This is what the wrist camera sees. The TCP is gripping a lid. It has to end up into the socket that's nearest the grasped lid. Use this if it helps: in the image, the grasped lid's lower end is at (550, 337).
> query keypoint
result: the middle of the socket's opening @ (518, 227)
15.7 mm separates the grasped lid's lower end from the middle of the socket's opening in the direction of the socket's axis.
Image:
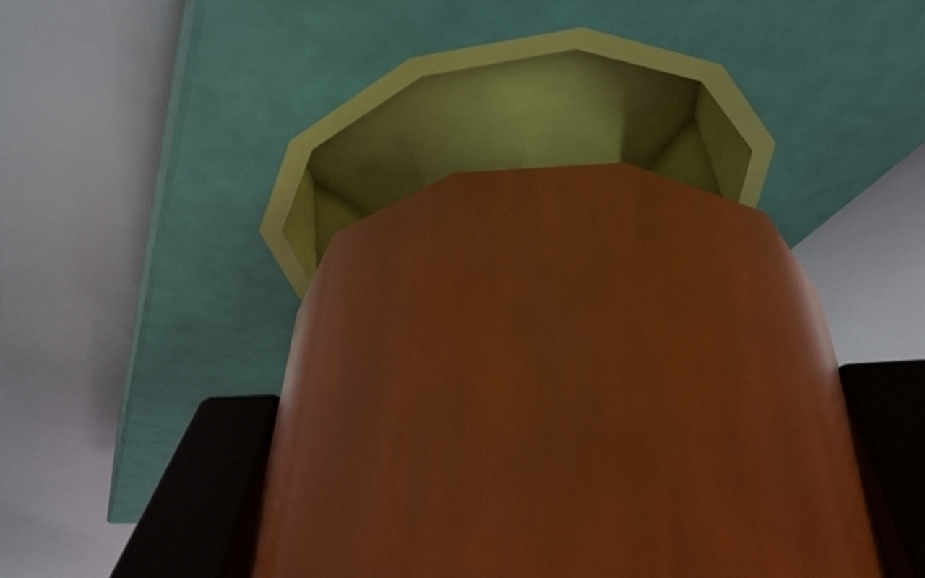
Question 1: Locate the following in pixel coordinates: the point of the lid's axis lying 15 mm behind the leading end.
(554, 503)

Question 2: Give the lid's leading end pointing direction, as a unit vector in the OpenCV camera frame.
[0.04, -0.80, 0.60]

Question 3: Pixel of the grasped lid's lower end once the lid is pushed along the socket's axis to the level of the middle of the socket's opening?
(522, 195)

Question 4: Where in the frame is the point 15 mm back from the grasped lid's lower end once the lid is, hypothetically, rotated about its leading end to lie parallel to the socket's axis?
(583, 508)

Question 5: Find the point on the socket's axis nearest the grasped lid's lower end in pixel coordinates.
(543, 365)

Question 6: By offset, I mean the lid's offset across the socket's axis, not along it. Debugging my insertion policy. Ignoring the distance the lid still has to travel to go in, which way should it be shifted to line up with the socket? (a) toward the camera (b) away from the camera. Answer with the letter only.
b

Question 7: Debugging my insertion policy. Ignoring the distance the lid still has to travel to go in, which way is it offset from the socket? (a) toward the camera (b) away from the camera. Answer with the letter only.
a

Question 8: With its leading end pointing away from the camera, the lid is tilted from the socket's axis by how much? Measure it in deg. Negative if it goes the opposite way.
7

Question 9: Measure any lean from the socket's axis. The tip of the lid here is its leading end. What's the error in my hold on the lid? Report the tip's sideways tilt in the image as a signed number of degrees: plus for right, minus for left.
8°

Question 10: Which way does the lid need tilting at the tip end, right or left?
Left
